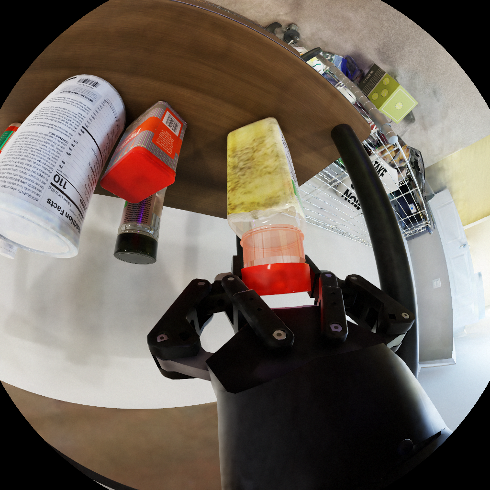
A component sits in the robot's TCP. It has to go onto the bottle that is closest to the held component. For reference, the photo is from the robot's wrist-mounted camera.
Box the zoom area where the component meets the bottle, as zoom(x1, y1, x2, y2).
zoom(210, 190, 340, 320)
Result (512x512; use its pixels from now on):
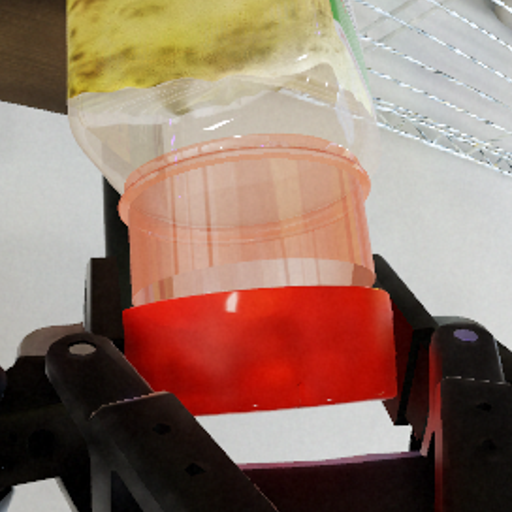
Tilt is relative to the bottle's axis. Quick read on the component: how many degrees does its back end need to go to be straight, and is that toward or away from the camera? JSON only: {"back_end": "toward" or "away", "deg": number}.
{"back_end": "toward", "deg": 5.0}
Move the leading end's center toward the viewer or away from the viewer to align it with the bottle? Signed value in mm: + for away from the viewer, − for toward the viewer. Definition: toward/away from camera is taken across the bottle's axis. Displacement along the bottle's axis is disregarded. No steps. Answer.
-2.1
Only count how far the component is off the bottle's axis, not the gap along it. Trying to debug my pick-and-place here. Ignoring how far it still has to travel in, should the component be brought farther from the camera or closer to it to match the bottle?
Closer
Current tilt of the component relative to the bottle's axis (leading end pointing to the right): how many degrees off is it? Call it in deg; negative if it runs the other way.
+0.7
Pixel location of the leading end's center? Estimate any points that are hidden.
(251, 310)
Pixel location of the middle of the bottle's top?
(245, 207)
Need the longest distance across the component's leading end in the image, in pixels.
277 px
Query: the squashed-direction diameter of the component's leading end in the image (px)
37 px
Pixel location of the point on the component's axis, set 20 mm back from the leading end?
(258, 410)
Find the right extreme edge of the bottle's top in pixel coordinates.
(371, 194)
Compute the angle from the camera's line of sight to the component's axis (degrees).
82.5°
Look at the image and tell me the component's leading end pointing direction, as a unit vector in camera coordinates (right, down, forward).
[-0.05, -0.96, 0.26]
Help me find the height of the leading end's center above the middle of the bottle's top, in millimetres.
21.0 mm
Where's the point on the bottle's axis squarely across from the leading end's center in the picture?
(255, 307)
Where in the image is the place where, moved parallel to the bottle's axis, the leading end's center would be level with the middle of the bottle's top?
(242, 211)
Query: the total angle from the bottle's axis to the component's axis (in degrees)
5.1°
